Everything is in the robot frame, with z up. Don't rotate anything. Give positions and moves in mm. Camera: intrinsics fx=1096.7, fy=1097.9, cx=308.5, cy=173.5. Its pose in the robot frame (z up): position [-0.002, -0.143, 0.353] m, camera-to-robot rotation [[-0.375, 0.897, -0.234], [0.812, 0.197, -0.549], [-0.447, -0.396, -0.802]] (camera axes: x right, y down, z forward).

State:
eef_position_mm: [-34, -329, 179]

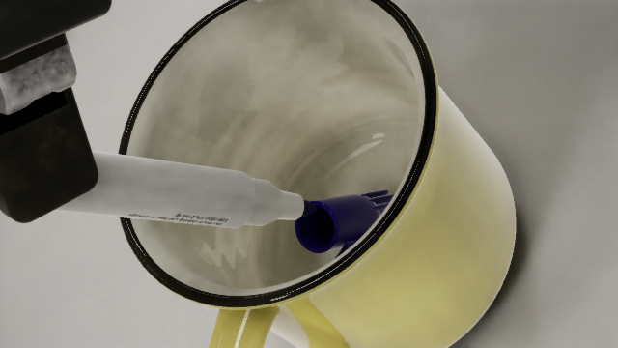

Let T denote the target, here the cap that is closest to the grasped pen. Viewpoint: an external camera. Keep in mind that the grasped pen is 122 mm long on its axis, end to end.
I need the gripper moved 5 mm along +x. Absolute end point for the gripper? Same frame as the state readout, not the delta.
[-29, -329, 179]
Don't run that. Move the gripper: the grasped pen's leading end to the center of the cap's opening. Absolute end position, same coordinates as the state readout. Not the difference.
[-33, -337, 163]
